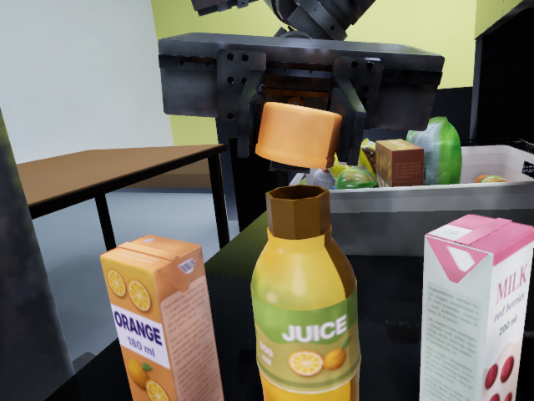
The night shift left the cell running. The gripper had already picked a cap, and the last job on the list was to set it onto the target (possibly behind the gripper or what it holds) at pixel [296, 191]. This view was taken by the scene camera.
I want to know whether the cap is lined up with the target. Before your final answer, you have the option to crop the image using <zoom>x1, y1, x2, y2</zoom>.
<zoom>220, 60, 380, 220</zoom>
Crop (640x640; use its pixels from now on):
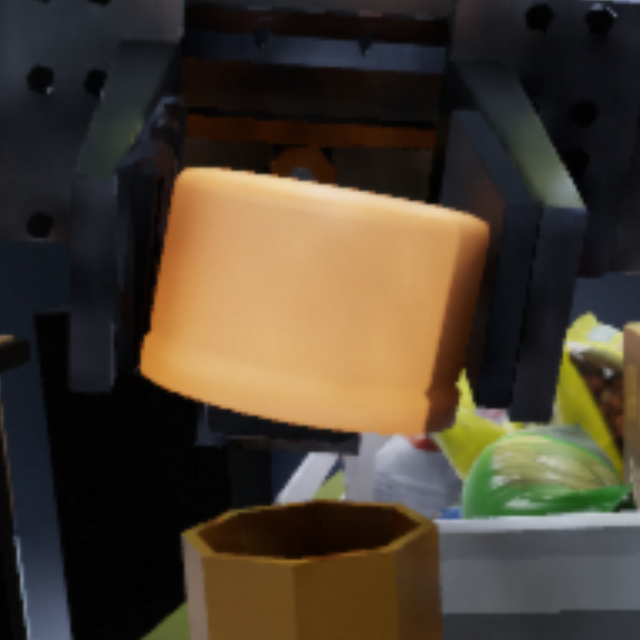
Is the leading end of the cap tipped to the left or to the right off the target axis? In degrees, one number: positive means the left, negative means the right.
14
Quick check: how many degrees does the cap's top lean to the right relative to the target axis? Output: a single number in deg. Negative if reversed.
14
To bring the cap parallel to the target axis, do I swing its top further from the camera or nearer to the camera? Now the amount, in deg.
1° further
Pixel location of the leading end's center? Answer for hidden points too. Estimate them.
[296, 391]
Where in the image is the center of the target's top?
[306, 528]
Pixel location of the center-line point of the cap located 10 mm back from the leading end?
[316, 289]
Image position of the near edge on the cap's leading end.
[298, 424]
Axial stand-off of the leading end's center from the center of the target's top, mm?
13.8 mm
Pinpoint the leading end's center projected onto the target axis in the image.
[297, 391]
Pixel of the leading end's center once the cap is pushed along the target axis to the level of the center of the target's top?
[306, 528]
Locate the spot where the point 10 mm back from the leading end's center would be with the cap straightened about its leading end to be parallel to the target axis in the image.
[289, 288]
